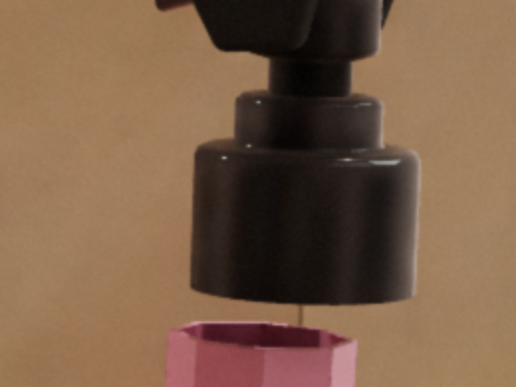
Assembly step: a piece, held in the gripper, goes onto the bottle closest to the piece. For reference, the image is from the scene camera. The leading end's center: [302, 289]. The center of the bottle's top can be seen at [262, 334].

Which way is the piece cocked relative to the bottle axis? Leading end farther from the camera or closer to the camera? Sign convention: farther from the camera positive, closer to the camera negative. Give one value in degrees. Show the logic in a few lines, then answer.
If it were straight, the piece would be seen about 82° from end-on
It's seen about 82° from end-on
Its upper end leans 82 - 82 = 0°
Answer: 0
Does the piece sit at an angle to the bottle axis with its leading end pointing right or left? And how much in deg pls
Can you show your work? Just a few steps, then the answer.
Leading end at [302, 289]
30 mm back along its center line: [309, 97]
If it were straight, that would be at [314, 97]
The difference has a component of 5.1 px left
At about 6.46 px/mm, that's 5.1 / 6.46 = 0.8 mm
Its upper end leans asin(0.8 / 30) = 2° that way, so its leading end points right
Answer: 2° right
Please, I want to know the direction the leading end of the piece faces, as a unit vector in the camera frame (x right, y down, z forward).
[-0.03, 0.99, 0.17]
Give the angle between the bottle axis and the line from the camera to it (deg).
82
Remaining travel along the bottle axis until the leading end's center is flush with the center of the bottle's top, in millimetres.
8.0 mm
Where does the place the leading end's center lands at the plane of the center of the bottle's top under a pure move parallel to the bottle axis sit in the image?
[298, 339]
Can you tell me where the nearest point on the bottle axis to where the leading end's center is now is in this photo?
[265, 284]
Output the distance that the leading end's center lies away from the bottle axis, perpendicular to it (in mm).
6.5
